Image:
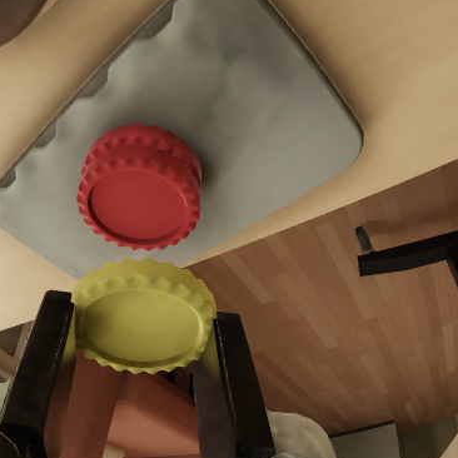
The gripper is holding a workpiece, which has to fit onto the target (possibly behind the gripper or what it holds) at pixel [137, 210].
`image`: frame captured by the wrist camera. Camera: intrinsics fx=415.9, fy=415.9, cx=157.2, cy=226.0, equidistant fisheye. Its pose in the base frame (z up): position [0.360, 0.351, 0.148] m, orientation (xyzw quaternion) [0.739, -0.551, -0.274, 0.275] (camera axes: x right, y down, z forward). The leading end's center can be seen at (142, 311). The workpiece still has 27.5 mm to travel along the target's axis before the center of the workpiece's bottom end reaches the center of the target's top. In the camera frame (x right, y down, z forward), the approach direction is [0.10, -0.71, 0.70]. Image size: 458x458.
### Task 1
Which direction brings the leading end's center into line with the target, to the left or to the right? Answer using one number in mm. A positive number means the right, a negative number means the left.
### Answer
-5
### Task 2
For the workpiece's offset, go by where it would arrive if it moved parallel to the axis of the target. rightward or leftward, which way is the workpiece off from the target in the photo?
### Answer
rightward
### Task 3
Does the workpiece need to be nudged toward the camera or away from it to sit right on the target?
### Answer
Toward it
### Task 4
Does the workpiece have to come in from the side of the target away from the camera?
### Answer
Yes
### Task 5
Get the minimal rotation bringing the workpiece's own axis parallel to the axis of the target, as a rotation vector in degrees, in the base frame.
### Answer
[-3, -10, 0]
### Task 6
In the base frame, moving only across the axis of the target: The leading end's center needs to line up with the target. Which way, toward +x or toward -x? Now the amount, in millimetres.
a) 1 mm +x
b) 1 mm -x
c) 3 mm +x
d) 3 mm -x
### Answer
c
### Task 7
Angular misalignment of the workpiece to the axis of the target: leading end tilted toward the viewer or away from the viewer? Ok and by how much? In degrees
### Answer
9° away
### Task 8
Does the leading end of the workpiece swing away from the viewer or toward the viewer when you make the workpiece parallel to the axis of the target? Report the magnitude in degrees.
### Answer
9° toward
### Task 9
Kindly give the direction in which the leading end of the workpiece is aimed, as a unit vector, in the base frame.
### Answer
[-0.17, 0.04, -0.98]
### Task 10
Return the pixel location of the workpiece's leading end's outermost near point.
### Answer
(152, 257)
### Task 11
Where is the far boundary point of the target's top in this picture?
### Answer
(131, 250)
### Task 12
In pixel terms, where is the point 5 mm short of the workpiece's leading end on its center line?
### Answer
(141, 329)
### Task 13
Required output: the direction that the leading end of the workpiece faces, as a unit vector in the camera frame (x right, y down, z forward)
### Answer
[0.02, -0.60, 0.80]
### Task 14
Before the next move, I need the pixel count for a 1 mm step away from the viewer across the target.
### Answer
2.8
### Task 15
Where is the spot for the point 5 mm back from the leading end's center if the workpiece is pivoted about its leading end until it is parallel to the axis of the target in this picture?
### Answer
(139, 331)
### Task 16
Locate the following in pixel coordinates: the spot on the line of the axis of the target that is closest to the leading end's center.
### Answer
(119, 299)
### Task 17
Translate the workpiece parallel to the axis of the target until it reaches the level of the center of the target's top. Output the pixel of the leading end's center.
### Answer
(155, 222)
